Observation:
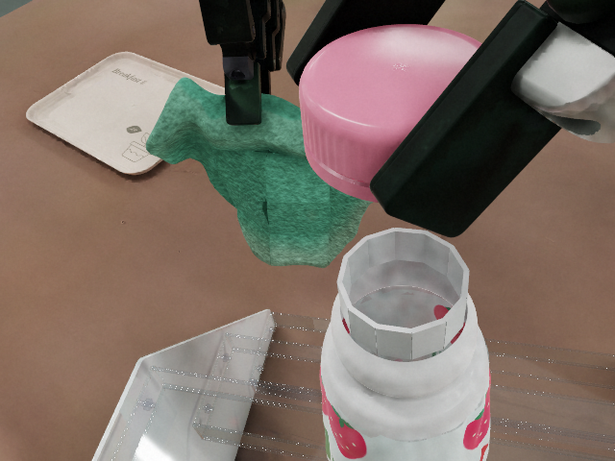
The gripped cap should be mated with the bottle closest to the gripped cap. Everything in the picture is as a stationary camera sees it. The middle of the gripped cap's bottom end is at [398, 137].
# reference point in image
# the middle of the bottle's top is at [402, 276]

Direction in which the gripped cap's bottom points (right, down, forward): [0.09, 0.68, 0.73]
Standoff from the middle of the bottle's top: 4.25 cm
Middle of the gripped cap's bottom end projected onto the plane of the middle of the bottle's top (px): [399, 260]
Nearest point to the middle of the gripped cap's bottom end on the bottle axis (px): [401, 153]

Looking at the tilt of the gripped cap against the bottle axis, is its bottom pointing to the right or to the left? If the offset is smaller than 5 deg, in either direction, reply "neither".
neither

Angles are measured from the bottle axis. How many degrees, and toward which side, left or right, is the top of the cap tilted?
2 degrees, right

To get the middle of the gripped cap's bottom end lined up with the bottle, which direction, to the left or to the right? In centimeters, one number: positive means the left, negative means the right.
-0.07

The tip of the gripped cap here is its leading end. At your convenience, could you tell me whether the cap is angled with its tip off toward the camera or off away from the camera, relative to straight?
Toward

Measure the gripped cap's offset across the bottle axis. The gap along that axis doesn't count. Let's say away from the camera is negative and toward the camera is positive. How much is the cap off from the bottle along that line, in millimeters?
-5.1 mm
